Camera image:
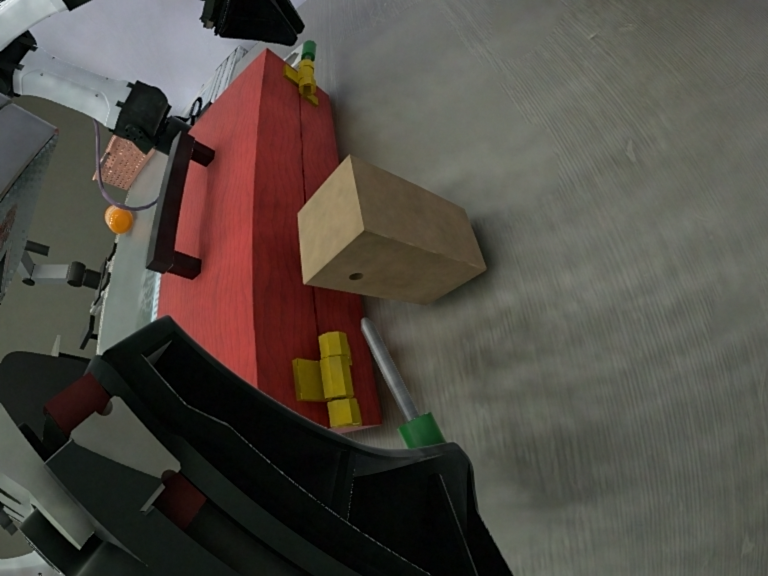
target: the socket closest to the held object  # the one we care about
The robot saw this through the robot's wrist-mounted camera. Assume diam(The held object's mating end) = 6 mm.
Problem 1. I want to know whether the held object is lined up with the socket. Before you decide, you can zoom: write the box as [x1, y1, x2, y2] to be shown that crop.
[280, 250, 430, 400]
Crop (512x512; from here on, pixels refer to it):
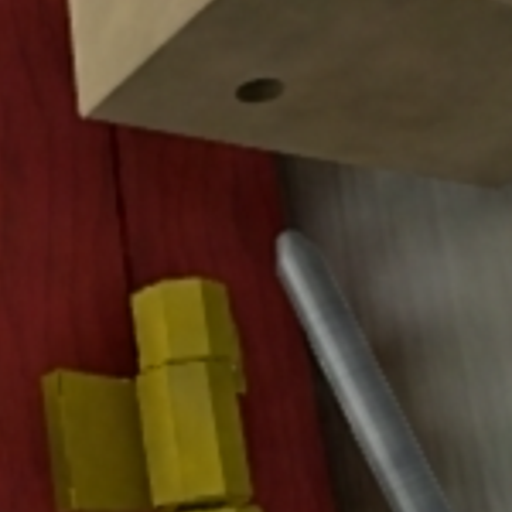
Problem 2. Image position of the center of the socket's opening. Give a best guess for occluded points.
(260, 90)
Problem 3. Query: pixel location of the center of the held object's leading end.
(286, 235)
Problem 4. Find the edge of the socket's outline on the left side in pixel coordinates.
(234, 95)
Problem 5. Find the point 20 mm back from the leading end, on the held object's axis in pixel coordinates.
(353, 373)
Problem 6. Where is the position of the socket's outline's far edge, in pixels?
(262, 102)
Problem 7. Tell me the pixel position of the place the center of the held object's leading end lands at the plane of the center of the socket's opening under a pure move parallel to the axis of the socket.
(263, 105)
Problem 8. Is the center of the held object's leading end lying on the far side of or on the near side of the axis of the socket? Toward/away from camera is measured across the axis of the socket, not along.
far side
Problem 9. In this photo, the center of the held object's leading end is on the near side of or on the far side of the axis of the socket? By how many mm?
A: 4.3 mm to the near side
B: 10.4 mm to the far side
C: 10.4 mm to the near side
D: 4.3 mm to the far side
D
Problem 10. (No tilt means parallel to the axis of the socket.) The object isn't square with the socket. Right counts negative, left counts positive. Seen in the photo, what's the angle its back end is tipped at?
-14°
